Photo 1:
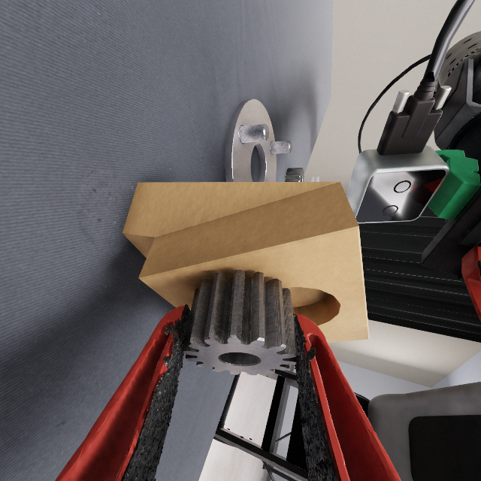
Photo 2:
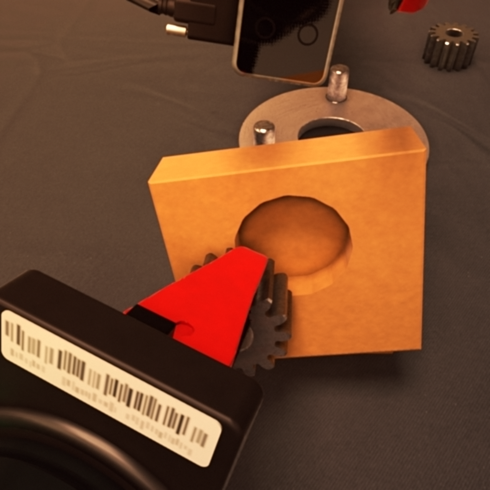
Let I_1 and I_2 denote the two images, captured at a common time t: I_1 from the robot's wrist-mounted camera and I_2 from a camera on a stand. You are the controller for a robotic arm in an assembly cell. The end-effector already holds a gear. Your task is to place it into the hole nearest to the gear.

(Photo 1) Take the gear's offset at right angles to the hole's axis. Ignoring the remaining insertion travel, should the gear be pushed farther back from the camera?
Yes.
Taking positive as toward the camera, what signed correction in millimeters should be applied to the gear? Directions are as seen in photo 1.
-17 mm
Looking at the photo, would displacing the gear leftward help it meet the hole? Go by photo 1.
No
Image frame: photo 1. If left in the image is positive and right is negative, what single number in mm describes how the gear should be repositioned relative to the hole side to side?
-23 mm
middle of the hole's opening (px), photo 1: (292, 311)
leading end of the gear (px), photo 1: (243, 297)
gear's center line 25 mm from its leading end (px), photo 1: (239, 358)
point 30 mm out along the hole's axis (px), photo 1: (300, 381)
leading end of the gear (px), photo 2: (238, 292)
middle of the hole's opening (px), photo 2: (292, 248)
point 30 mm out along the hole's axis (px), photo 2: (293, 296)
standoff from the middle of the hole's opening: 2 mm
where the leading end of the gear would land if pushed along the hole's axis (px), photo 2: (238, 289)
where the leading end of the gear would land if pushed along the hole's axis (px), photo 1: (243, 293)
